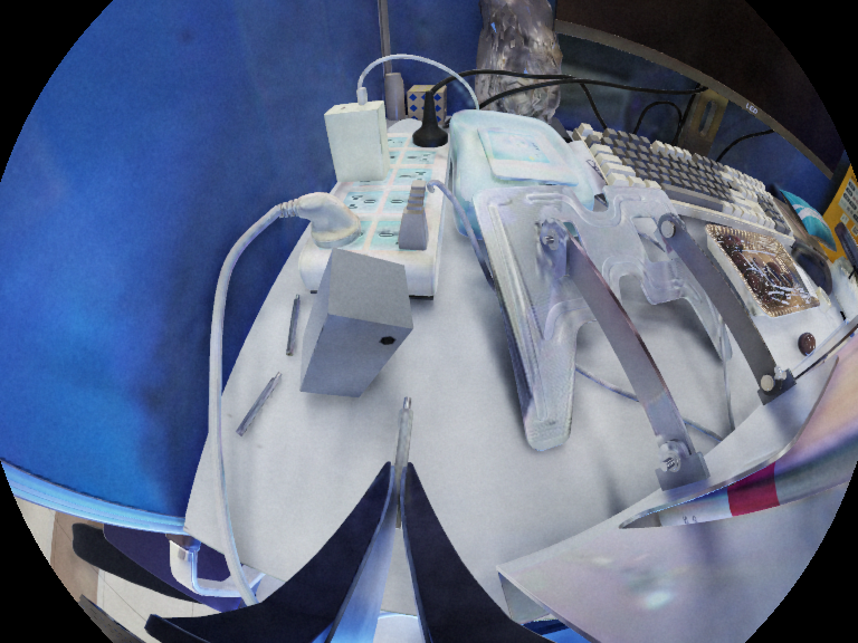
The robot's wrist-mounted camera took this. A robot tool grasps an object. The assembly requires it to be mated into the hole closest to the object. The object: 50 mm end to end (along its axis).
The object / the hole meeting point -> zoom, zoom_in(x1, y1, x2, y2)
zoom_in(290, 290, 480, 480)
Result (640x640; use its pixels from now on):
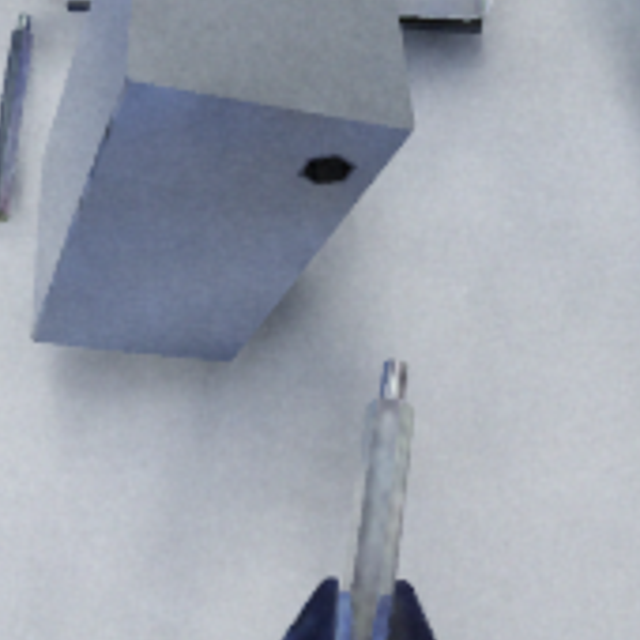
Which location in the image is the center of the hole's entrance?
(327, 170)
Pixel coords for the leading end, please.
(396, 365)
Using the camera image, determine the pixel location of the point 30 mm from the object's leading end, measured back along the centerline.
(364, 616)
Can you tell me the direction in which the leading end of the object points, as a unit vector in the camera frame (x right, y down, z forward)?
[0.08, -0.73, 0.68]
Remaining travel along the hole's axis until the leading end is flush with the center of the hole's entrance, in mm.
24.2 mm
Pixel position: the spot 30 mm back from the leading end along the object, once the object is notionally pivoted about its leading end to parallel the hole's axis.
(433, 622)
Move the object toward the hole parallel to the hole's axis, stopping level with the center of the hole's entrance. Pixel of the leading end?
(373, 187)
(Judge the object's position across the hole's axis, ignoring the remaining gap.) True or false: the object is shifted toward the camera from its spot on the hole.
False
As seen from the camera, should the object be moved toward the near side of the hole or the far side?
near
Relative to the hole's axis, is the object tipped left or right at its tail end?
left
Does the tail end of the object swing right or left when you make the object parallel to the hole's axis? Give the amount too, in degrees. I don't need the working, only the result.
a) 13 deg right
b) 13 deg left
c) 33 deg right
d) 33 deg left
a
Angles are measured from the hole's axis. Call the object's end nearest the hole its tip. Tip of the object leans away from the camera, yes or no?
Yes
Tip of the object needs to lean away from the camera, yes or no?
No
